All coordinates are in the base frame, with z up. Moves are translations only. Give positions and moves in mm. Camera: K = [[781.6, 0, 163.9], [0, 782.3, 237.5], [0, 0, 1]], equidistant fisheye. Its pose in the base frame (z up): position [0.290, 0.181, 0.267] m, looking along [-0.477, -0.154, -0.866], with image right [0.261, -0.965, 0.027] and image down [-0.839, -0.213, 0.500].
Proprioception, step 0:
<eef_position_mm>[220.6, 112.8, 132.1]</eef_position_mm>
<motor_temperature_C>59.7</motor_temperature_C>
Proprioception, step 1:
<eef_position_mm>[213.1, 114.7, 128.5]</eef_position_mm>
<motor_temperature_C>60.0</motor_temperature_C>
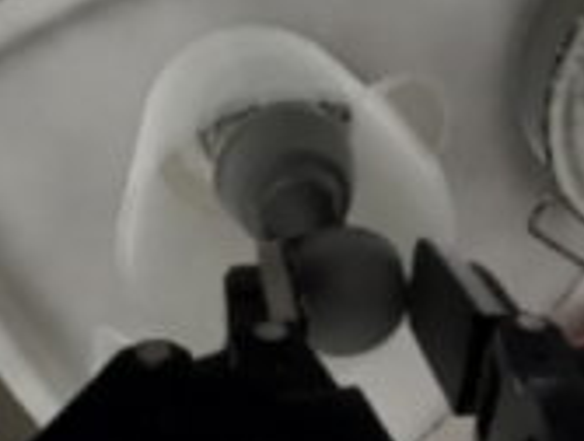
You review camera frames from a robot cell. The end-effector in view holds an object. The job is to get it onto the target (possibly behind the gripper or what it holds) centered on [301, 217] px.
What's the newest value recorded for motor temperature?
60.0 C

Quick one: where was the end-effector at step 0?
[220.6, 112.8, 132.1]

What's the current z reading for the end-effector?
128.5

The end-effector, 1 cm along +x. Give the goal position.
[223.1, 114.7, 128.5]

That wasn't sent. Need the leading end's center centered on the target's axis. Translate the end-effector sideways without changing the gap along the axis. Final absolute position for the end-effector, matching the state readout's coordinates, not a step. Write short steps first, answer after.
Now at [213.1, 114.7, 128.5]
Move by [2.7, 6.3, 0.0]
x: 213.1 + 2.7 = 215.8
y: 114.7 + 6.3 = 121.0
z: 128.5 + 0.0 = 128.5
Final answer: [215.8, 121.0, 128.5]
